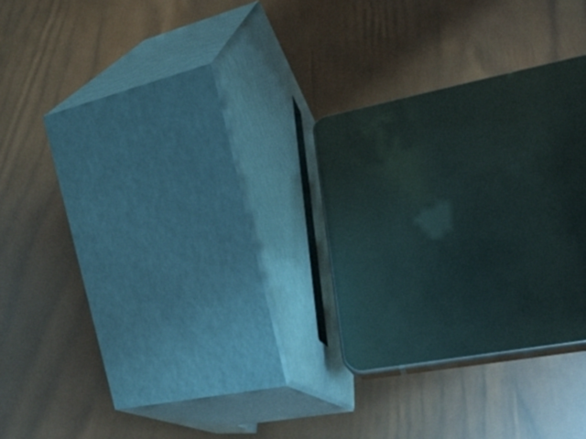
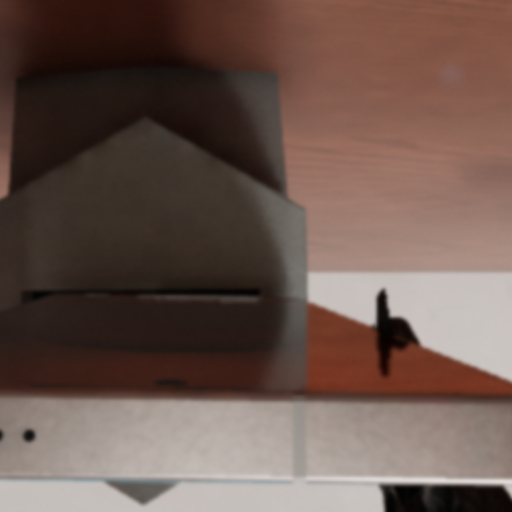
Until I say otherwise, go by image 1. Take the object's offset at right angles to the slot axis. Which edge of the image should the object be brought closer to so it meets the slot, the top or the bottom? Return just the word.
top
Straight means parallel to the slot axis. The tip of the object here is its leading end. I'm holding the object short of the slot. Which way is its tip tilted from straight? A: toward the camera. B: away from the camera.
A
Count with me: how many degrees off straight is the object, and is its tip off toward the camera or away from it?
3 degrees, toward the camera.
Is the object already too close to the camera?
Yes
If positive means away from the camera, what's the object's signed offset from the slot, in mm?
-5.1 mm
